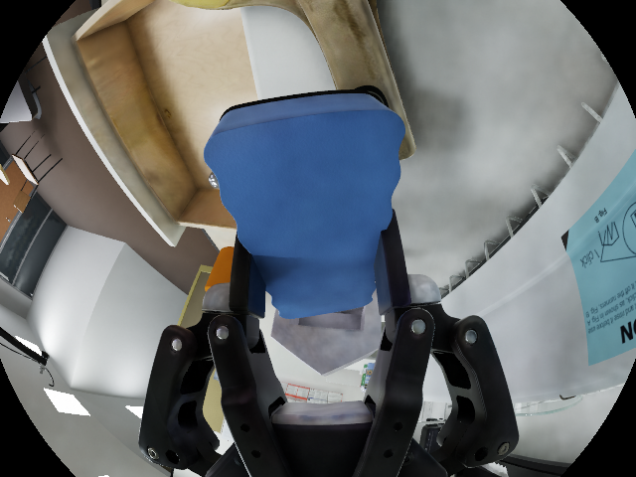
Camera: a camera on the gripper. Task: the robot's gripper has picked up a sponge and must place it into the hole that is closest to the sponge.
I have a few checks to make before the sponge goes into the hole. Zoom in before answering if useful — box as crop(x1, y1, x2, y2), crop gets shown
crop(230, 80, 560, 410)
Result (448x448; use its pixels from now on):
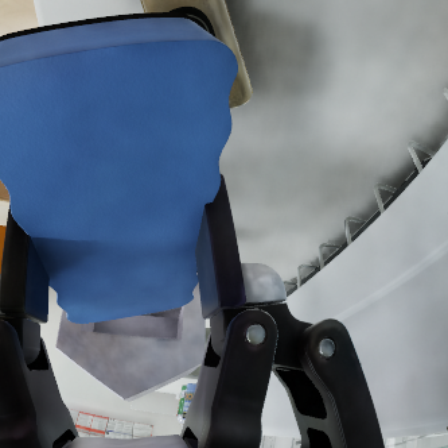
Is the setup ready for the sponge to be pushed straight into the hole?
No. Swing the sponge's back end 7° closer to the camera, pivoting on its leading end. Roll it 16° clockwise, as seen from its back end. Then slide it straight in.
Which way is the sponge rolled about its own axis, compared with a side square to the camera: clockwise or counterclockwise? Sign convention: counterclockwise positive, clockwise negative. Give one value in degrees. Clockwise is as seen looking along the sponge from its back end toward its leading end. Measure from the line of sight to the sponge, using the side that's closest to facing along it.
3
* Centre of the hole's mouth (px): (132, 315)
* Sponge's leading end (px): (128, 294)
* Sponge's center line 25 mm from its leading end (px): (125, 263)
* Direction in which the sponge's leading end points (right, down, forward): [0.08, 0.66, 0.75]
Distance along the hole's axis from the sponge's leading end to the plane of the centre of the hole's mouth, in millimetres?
Hard to tell from this far: about 20 to 38 mm. A closer look would settle it.
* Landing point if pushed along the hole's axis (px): (132, 316)
